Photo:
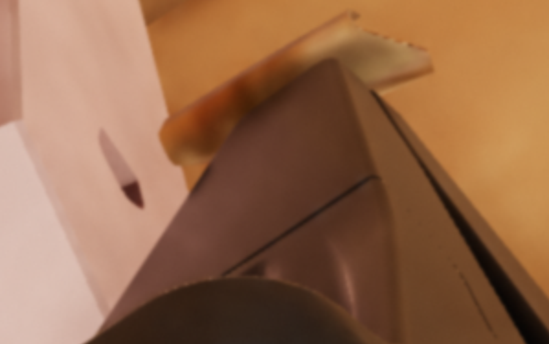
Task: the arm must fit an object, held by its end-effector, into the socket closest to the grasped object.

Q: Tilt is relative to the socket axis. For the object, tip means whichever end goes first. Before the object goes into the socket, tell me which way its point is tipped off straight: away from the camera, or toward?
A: Away
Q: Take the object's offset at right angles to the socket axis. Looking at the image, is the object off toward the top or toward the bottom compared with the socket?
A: It's off toward the top of the image.
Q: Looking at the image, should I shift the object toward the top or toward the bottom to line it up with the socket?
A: Shift it toward the bottom of the image.
